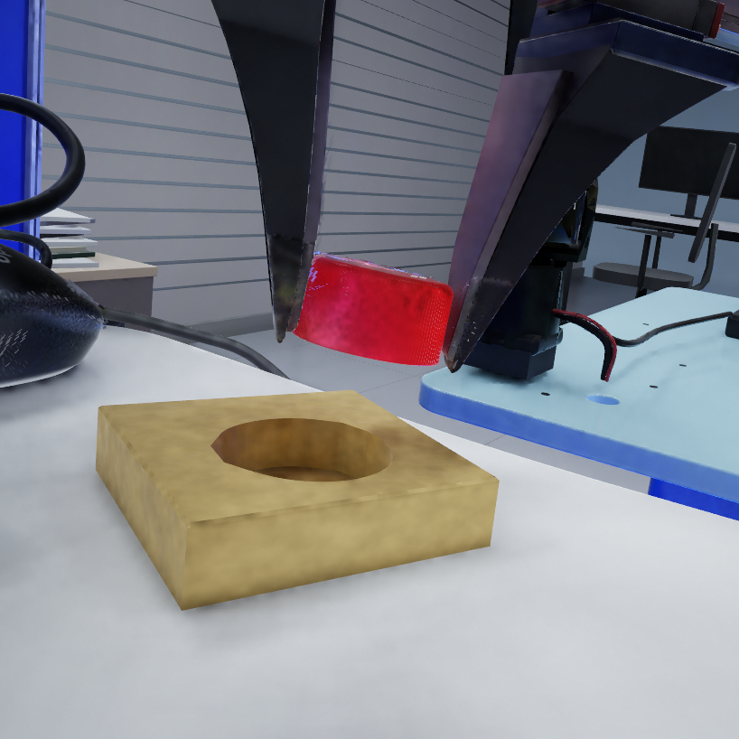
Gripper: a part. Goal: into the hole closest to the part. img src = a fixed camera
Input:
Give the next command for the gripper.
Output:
Tilt the part's tail end 7° to the left and 5° nearer to the camera, pivoting on its bottom. Shift the part 0.0096 m to the left and 0.0136 m nearer to the camera. Then slide it straight in.
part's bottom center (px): (361, 350)
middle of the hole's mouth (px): (304, 446)
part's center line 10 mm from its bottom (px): (371, 305)
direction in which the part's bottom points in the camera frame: [-0.23, 0.97, 0.08]
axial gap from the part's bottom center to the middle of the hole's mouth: 0.0175 m
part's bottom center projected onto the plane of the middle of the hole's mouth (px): (353, 428)
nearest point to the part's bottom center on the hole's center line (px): (312, 362)
